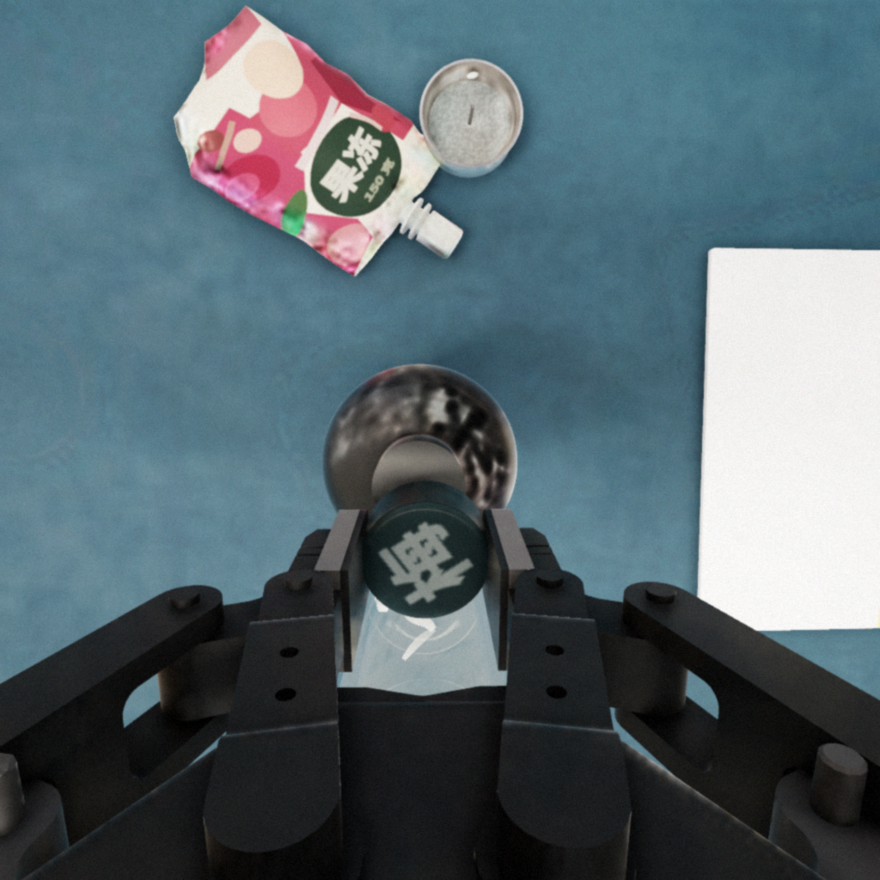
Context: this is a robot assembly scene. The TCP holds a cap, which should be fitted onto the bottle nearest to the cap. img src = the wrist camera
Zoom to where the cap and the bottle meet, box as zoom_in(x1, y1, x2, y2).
zoom_in(290, 370, 580, 660)
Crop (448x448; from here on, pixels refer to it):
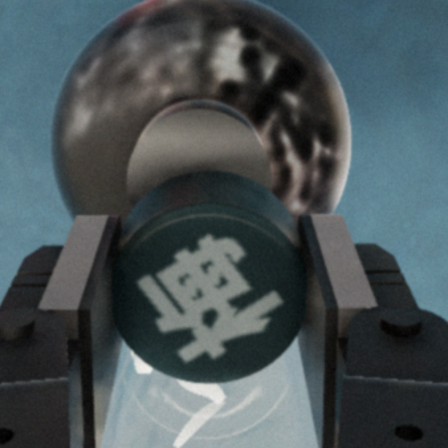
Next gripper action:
Swing the cap's tail end 11° up in the image, pivoting on its leading end. Shift the cap 2 mm left and 11 mm up in the image. Then guide it straight on.
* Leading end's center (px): (210, 255)
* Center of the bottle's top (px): (199, 181)
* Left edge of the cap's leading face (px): (118, 255)
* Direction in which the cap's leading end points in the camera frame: [-0.01, -0.29, 0.96]
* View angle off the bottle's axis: 10°
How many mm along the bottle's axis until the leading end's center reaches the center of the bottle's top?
Can't tell exactly when looking along the axis: probably 0 to 14 mm. A side view would help.
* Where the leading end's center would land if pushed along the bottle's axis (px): (209, 249)
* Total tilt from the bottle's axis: 11°
